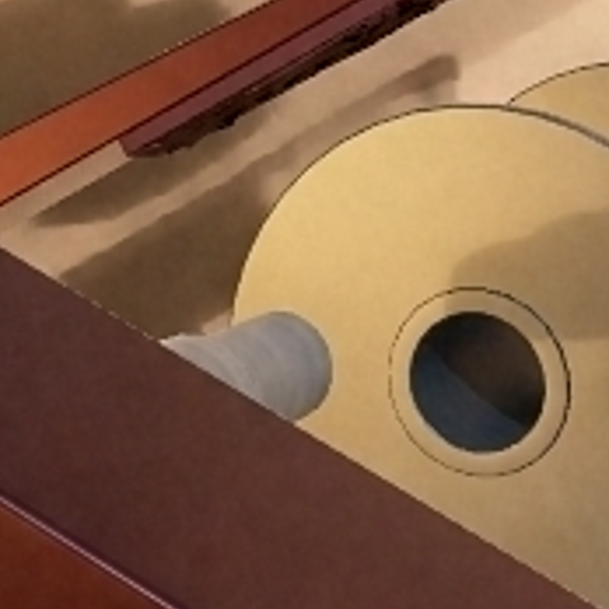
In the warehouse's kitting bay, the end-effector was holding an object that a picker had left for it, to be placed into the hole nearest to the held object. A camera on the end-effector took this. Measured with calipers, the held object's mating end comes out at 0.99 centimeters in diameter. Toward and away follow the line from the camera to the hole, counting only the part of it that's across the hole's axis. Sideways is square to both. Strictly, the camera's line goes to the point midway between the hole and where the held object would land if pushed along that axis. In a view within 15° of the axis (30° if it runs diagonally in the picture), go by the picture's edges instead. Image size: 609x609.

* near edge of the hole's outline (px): (533, 351)

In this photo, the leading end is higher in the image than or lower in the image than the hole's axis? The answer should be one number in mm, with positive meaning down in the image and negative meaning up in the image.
-10

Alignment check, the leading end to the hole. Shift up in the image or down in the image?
down
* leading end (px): (286, 363)
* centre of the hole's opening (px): (476, 382)
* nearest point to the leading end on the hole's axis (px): (389, 438)

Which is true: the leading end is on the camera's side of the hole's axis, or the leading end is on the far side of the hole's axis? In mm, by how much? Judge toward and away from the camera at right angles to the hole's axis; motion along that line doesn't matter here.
far side, 5 mm

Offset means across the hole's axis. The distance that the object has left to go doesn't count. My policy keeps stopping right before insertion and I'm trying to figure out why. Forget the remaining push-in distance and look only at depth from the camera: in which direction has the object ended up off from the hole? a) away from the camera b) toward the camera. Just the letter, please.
a
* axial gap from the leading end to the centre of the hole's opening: 24 mm
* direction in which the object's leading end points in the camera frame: [0.44, -0.03, 0.90]
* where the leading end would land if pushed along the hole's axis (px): (383, 316)
